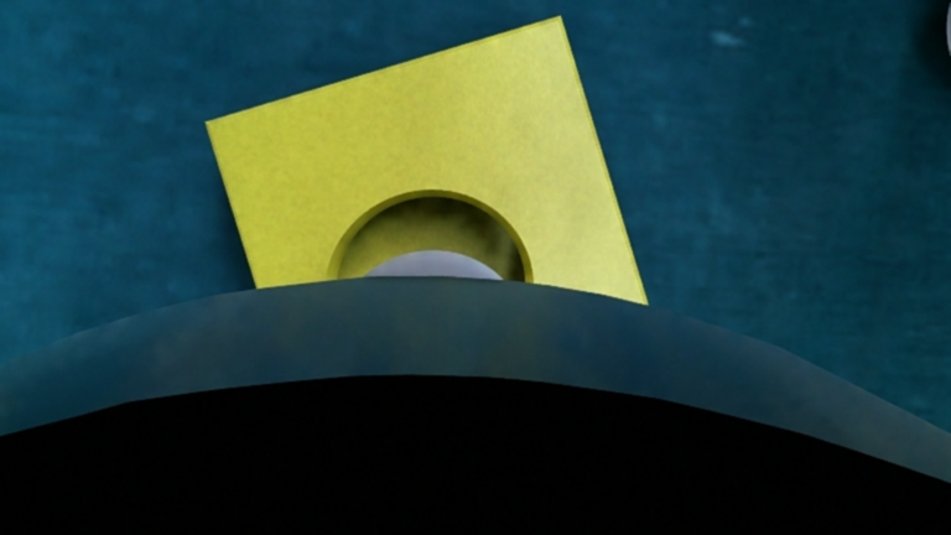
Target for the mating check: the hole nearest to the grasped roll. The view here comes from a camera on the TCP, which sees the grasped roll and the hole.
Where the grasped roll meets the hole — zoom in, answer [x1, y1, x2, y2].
[230, 55, 710, 535]
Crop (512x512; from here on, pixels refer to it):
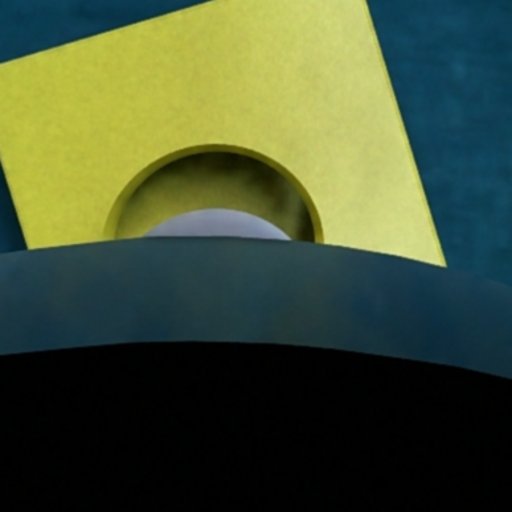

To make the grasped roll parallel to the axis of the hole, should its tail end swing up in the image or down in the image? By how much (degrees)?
Unclear from this view: somewhere between 25° up and 18° down. I'd look again from closer, or from another side.

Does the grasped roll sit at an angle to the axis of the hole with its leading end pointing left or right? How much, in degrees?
Hard to tell from this view: somewhere between 27° left and 15° right. A closer look or another angle would help.

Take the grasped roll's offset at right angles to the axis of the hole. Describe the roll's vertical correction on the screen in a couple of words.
Move it up

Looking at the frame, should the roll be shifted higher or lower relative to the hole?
Higher

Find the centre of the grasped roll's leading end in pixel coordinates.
[213, 307]

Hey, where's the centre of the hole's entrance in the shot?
[212, 250]

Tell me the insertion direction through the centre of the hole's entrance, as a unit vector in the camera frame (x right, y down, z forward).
[-0.03, -0.01, 1.00]

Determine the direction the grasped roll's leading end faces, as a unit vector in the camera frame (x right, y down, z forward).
[-0.05, -0.10, 0.99]

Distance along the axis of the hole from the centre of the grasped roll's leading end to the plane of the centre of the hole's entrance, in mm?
Can't tell exactly when looking along the axis: roughly 0 to 14 mm. A side view would help.

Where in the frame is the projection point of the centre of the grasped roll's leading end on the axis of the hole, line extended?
[212, 251]

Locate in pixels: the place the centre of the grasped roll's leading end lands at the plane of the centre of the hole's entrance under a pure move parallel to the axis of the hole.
[213, 305]
